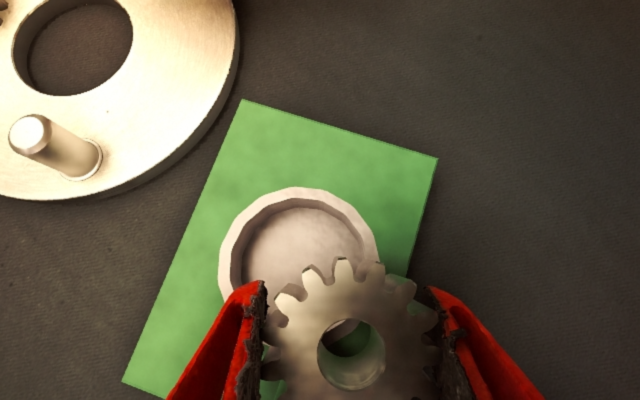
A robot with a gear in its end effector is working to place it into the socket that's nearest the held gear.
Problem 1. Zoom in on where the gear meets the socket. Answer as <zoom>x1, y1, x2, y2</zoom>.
<zoom>230, 30, 600, 400</zoom>
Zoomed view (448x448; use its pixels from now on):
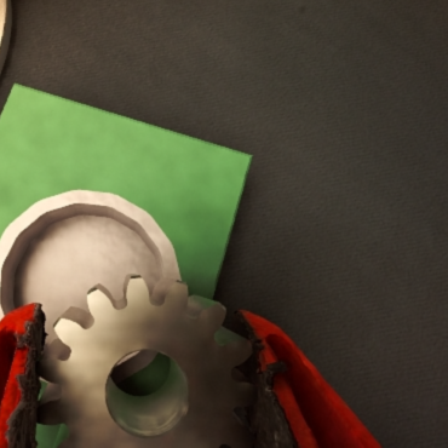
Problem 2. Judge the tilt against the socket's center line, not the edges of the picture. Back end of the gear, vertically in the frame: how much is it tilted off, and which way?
5°, down
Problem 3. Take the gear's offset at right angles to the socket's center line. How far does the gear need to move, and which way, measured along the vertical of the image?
18.8 mm toward the top
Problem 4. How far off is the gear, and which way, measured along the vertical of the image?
18.8 mm toward the bottom
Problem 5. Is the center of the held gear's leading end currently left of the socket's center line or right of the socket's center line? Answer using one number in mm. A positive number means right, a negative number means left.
14.1
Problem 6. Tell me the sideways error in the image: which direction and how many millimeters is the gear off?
Right, 14.1 mm
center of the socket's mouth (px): (83, 284)
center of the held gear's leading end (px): (139, 363)
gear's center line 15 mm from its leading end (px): (143, 378)
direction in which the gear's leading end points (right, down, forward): [0.01, 0.14, 0.99]
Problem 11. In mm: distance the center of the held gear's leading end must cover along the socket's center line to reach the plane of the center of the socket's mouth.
Unclear from nearly end-on: roughly 0 to 7 mm. A look from the side would help.
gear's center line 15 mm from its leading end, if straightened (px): (142, 371)
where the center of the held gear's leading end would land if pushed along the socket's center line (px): (138, 361)
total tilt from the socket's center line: 5 deg
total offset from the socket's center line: 23.5 mm
